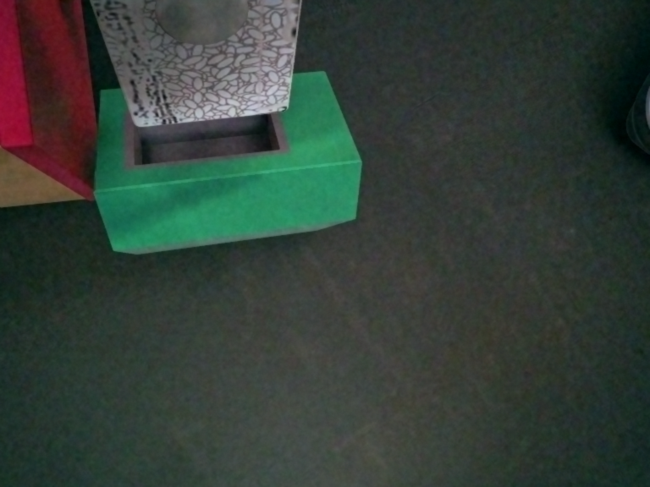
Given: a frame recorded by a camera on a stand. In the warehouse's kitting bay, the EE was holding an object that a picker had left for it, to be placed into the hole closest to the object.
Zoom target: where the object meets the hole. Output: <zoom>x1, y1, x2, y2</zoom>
<zoom>20, 0, 330, 310</zoom>
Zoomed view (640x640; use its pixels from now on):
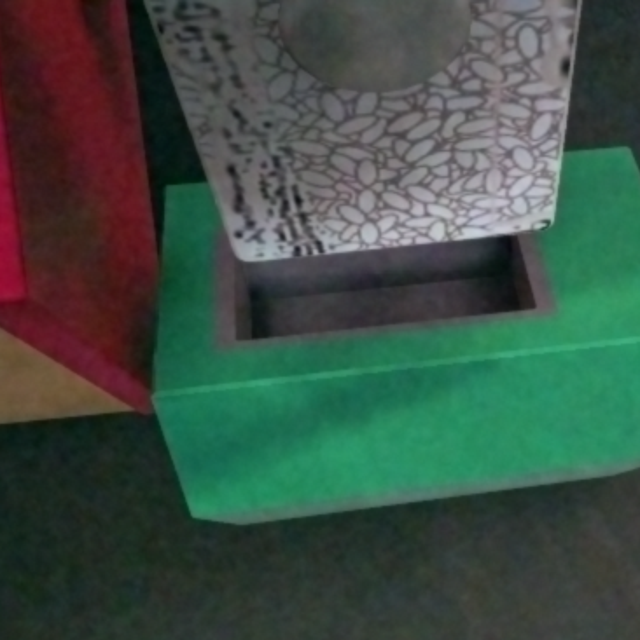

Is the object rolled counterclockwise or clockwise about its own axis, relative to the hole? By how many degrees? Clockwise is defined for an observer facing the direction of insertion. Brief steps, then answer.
Across its leading end, its midline runs from (229, 184) to (536, 155)
Matched to the hole, that would run from (228, 183) to (537, 156)
So it's rolled about 1° counterclockwise
Final answer: counterclockwise, 1°

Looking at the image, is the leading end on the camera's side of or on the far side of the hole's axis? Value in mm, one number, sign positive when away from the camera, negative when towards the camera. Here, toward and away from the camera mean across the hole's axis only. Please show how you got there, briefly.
Leading end at (386, 169), hole at (381, 269)
Gap along the axis ≈ 16.5 mm
Pushed straight in, it lands at (400, 285)
Its miss has a component of 17.9 px towards the camera
Scale that way ≈ 4.91 px/mm
Offset = 17.9 / 4.91 = 3.6 mm
Final answer: -3.6

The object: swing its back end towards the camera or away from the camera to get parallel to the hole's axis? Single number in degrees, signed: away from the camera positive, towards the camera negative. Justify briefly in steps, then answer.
If it were straight, the object would be seen about 58° from end-on
It's seen about 37° from end-on
Its back end leans 58 - 37 = 21° towards the camera, so its leading end points away from the camera
Final answer: 21
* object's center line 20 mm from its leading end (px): (372, 44)
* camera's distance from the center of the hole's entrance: 15.7 cm
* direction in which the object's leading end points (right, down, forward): [-0.12, 0.36, 0.92]
